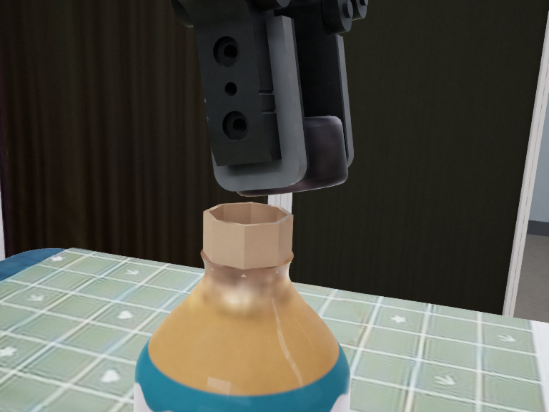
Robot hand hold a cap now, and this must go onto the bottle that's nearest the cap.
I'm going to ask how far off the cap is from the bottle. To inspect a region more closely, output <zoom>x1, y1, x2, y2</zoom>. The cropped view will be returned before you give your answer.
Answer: <zoom>140, 10, 440, 310</zoom>
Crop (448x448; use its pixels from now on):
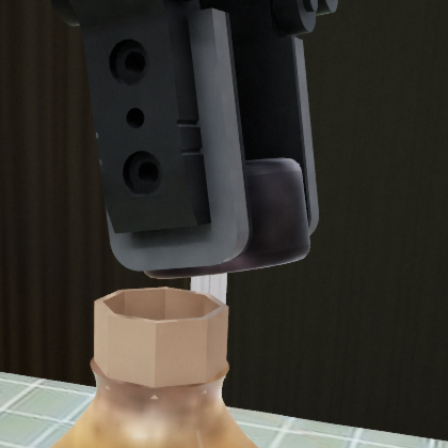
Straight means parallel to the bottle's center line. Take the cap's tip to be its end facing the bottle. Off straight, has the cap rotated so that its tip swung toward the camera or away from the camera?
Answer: Toward the camera
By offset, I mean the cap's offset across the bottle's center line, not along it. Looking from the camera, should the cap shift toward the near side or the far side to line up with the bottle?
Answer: Far side
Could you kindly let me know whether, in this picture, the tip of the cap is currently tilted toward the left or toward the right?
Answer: The tip is tilted toward the right.
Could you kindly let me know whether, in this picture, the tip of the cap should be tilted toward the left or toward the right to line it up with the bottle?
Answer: The tip should be tilted toward the left.
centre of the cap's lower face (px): x=227, y=268
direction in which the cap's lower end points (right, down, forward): [0.14, 0.99, 0.08]
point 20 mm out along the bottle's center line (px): x=164, y=195
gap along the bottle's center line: 0.0084 m
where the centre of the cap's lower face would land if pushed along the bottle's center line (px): x=225, y=313
